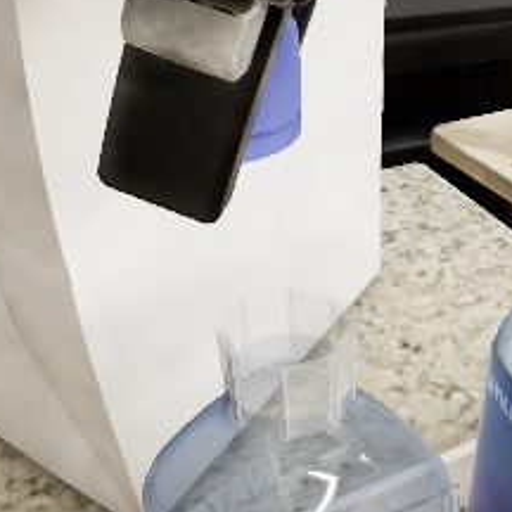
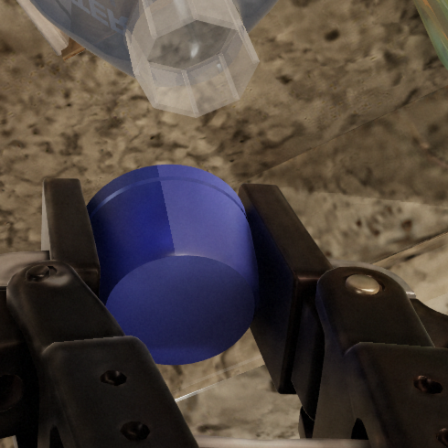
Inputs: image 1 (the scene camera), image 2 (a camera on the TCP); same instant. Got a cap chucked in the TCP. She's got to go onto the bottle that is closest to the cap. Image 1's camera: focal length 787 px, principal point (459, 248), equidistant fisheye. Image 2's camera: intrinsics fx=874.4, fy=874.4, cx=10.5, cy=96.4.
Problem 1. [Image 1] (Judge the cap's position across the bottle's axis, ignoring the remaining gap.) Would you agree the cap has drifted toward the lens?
No
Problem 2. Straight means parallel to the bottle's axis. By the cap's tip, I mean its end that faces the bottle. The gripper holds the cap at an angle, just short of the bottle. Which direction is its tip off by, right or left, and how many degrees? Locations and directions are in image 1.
Left, 4.2 degrees
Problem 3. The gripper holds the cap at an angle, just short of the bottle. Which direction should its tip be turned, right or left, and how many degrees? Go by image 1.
Right, 4.2 degrees
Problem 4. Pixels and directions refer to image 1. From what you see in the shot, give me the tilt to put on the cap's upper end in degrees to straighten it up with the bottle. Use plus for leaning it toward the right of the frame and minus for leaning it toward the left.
-4.2°
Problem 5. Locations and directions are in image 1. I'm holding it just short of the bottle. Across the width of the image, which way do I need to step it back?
To the right.
